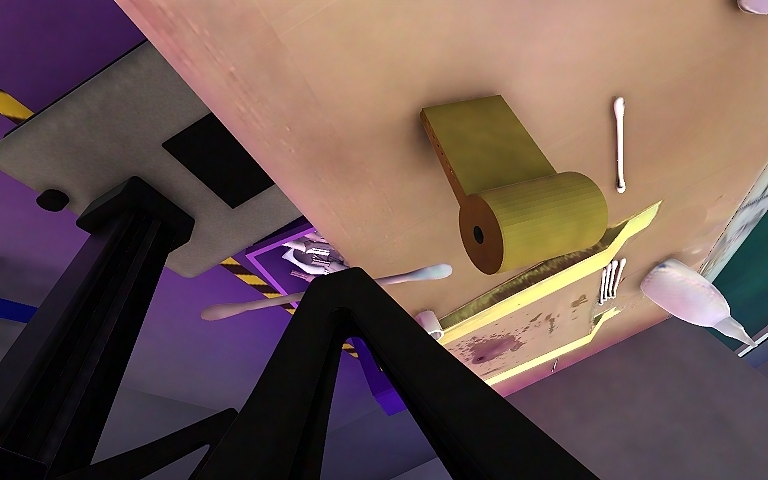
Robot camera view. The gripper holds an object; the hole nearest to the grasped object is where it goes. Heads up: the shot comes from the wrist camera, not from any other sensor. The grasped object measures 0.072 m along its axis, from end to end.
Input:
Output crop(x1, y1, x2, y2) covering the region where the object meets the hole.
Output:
crop(380, 150, 590, 360)
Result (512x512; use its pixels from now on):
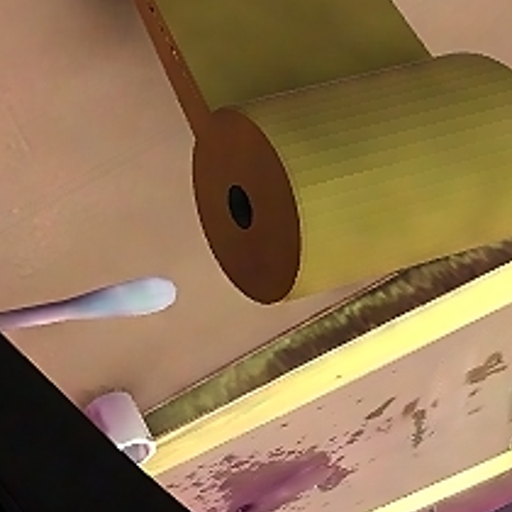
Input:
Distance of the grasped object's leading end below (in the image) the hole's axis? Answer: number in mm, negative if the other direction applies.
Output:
8
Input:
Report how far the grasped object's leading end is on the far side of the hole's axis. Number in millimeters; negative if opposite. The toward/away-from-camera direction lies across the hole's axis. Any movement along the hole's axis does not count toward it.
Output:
-9
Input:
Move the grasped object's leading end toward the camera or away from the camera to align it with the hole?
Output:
away
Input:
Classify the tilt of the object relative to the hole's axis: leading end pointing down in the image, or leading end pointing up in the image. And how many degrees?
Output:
5 degrees down
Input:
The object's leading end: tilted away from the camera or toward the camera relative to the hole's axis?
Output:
toward
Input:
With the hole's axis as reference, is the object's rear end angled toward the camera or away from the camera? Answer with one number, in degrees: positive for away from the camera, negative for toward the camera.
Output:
9
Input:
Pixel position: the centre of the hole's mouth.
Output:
[239, 207]
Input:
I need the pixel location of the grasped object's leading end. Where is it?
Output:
[176, 289]
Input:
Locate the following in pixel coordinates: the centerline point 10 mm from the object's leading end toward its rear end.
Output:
[92, 304]
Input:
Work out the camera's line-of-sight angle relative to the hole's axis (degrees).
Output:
63
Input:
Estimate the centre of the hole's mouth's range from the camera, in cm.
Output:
9.9 cm
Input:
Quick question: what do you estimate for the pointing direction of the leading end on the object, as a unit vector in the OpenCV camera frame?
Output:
[0.98, -0.18, -0.01]
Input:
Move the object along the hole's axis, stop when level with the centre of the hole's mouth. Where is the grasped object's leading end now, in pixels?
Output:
[292, 257]
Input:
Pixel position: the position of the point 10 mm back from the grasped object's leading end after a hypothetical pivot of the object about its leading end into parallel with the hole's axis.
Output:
[96, 311]
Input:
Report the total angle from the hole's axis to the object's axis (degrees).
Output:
11
